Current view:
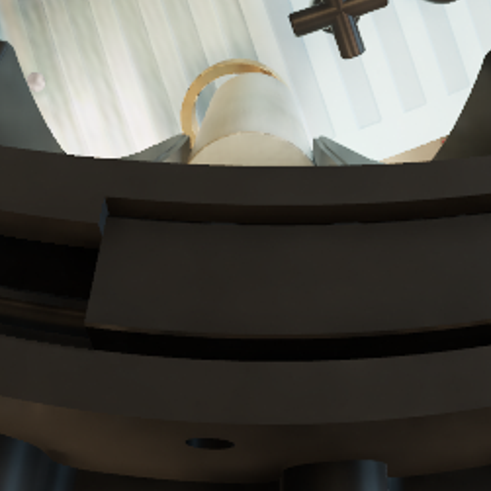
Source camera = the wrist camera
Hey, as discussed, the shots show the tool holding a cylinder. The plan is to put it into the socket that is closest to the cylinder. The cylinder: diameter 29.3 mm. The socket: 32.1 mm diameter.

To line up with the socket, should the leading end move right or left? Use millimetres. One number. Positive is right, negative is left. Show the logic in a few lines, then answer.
Leading end at (253, 115), socket at (238, 118)
Gap along the axis ≈ 16.4 mm
Pushed straight in, it lands at (253, 106)
Its miss has a component of 15.5 px right
Scale that way ≈ 2.88 px/mm
Offset = 15.5 / 2.88 = 5.4 mm
=> -5.4

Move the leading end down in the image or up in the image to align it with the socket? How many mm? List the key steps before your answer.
Leading end at (253, 115), socket at (238, 118)
Gap along the axis ≈ 16.4 mm
Pushed straight in, it lands at (253, 106)
Its miss has a component of 11.6 px up in the image
Scale that way ≈ 2.73 px/mm
Offset = 11.6 / 2.73 = 4.2 mm
=> down, 4.2 mm
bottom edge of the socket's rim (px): (238, 162)
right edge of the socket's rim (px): (285, 118)
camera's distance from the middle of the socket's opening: 24.8 cm
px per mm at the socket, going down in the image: 2.7
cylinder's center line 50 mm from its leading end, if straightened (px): (251, 151)
